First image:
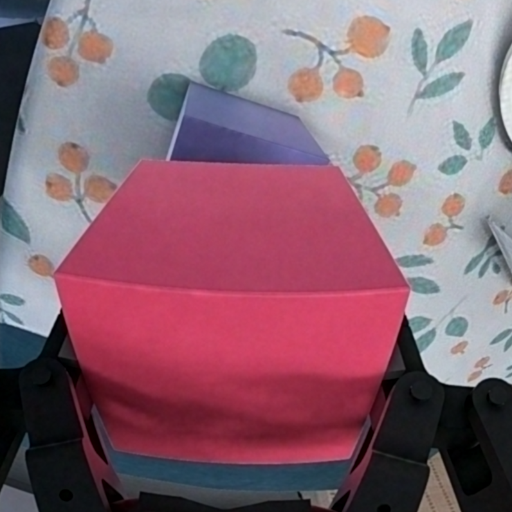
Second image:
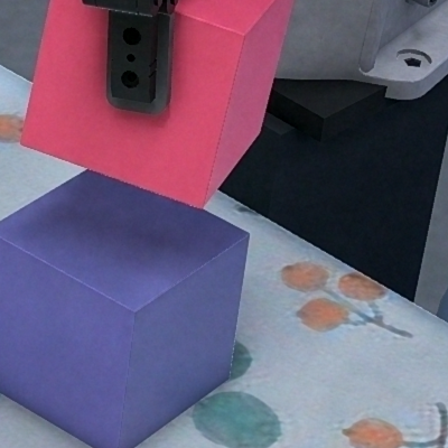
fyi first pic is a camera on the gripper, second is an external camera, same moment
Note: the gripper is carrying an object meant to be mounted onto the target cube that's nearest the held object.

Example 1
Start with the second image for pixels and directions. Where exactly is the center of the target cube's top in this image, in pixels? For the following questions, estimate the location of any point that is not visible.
[119, 230]
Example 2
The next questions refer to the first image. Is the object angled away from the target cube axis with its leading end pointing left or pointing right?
Right
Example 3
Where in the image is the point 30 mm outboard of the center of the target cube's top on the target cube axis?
[239, 241]
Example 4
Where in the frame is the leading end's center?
[237, 249]
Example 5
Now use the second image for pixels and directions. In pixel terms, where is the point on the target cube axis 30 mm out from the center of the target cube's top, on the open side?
[127, 163]
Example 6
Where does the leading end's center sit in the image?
[142, 139]
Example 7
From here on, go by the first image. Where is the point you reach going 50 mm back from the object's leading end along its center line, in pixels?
[232, 345]
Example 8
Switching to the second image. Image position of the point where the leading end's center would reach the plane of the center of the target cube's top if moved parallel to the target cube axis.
[130, 231]
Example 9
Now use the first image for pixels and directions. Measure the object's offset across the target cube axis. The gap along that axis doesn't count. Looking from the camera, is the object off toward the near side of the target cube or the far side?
Near side
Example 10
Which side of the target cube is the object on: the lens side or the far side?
the lens side
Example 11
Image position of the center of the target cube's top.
[234, 205]
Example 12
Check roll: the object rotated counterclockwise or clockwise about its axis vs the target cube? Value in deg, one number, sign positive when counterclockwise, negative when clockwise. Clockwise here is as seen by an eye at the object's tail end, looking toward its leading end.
18
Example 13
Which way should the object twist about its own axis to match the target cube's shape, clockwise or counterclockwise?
Clockwise
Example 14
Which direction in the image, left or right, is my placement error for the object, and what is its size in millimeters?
Left, 1.0 mm
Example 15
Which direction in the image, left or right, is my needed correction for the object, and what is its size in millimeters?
Right, 1.0 mm
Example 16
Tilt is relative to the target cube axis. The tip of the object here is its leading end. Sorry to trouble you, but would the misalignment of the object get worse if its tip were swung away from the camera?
Yes
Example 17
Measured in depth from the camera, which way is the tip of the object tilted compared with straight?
Away from the camera
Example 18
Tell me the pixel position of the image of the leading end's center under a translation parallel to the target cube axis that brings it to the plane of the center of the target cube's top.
[231, 198]
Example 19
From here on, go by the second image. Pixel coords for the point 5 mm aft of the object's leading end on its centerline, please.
[145, 127]
